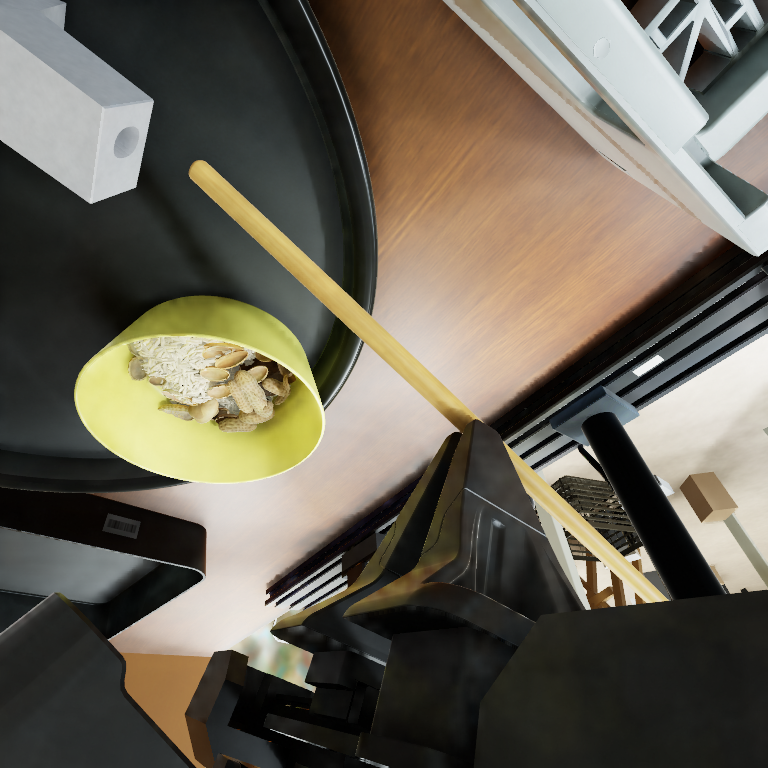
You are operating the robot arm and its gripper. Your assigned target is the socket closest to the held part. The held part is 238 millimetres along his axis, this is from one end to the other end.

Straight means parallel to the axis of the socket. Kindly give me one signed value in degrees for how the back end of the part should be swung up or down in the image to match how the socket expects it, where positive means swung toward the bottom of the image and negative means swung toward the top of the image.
-6°
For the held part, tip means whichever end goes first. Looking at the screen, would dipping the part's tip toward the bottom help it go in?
Yes
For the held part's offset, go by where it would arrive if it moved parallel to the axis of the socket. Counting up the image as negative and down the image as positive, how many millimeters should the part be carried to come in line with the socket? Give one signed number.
+6.7 mm
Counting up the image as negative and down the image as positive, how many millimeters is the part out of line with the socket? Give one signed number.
-6.7 mm
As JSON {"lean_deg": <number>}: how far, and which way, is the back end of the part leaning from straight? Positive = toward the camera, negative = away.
{"lean_deg": 8}
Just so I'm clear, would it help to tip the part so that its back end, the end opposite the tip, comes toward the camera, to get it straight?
No
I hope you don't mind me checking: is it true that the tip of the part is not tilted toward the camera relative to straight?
Yes
